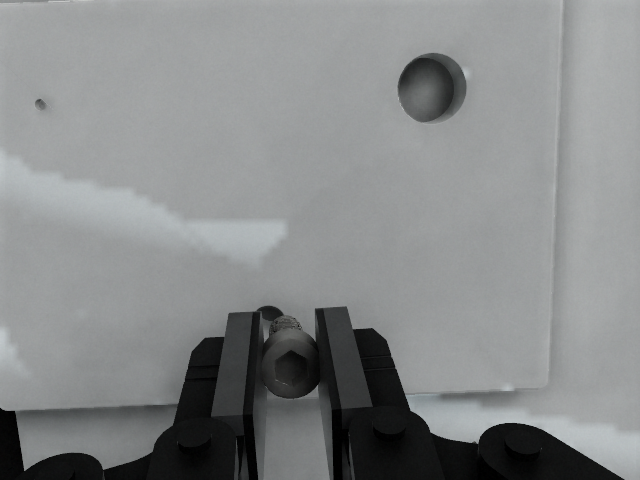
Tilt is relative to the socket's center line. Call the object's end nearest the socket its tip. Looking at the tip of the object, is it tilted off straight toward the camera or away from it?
Away

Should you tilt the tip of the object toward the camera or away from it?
toward

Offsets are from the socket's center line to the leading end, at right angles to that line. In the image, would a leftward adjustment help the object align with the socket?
Yes

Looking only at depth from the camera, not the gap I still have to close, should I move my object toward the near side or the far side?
Toward the far side.

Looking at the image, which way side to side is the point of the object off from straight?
Left

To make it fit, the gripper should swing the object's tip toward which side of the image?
Right

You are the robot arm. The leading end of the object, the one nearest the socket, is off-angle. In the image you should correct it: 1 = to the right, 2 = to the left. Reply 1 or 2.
1
